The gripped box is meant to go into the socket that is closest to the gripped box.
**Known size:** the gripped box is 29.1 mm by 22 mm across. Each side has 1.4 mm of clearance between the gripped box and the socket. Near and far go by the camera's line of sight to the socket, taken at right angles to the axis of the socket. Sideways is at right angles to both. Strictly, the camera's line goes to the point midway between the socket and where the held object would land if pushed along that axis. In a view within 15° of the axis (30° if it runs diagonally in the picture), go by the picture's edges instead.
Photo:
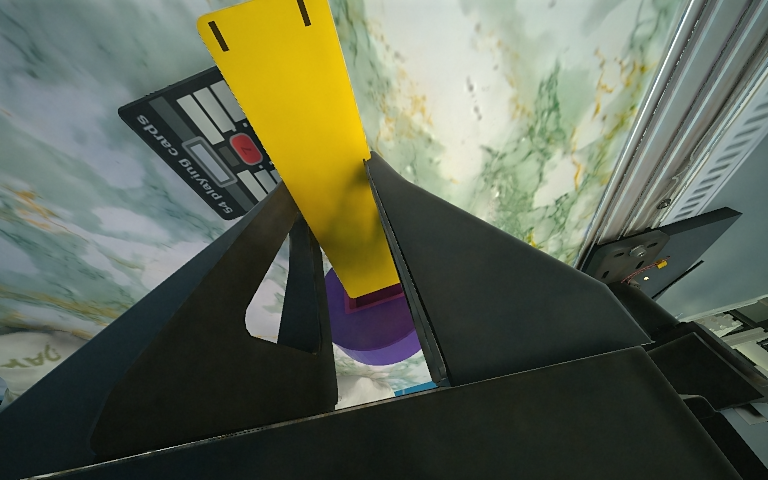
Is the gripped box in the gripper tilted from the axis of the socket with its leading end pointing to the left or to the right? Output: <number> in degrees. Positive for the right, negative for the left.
-4.6
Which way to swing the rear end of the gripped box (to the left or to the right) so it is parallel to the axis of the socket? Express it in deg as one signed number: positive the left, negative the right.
+4.6
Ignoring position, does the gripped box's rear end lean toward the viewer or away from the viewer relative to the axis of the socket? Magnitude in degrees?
0.5° away
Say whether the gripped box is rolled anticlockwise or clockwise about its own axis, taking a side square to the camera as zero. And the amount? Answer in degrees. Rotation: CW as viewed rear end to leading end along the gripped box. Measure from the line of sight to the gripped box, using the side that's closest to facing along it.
5.2° clockwise
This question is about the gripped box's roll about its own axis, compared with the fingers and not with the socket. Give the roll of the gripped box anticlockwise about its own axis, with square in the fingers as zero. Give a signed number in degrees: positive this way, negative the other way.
+6.3
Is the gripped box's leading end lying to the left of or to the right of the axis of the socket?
right
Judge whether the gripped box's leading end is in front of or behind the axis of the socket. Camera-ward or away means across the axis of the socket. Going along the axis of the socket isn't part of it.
in front
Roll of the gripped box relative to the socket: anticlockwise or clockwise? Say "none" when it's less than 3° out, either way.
anticlockwise
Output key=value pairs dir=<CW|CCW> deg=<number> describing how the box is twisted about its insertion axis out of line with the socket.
dir=CCW deg=4.3
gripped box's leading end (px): (374, 275)
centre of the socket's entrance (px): (373, 283)
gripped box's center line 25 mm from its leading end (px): (360, 241)
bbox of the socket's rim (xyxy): [347, 260, 403, 310]
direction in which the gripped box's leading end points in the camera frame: [0.23, 0.73, 0.64]
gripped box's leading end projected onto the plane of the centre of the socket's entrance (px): (381, 289)
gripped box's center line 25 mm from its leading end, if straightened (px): (356, 243)
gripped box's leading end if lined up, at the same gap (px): (365, 270)
